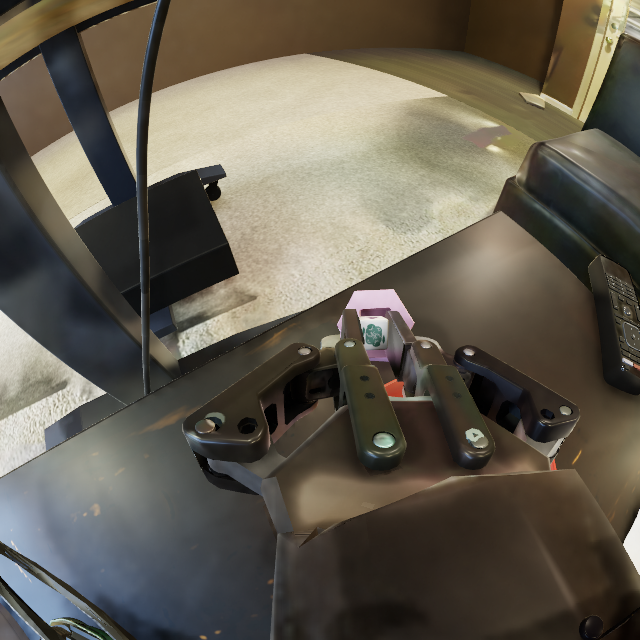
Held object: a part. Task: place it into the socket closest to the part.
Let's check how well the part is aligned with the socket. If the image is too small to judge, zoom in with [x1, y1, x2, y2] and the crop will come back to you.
[330, 280, 430, 380]
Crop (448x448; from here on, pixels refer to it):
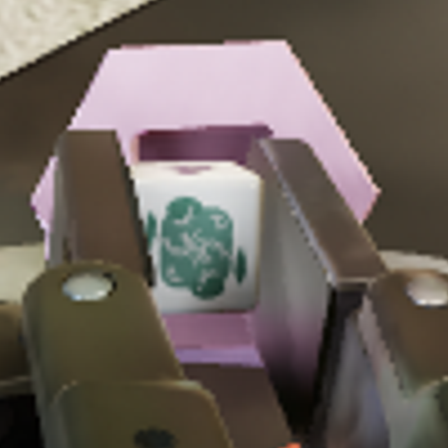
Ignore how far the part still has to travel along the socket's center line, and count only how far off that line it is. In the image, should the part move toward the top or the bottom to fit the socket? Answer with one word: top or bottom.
top
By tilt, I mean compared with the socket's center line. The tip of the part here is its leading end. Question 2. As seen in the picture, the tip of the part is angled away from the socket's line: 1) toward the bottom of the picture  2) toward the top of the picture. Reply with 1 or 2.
2
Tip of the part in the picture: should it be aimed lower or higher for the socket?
lower
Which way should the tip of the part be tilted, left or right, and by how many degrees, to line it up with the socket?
Right, 13 degrees
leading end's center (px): (171, 225)
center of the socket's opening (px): (202, 198)
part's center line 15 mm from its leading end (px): (192, 247)
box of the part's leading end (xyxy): [107, 160, 235, 290]
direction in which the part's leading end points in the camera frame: [-0.01, -0.13, 0.99]
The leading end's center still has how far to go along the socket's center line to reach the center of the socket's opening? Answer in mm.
Hard to tell when looking along the axis: roughly 0 to 11 mm. A side view would settle it.
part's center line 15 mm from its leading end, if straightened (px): (163, 233)
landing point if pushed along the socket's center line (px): (174, 223)
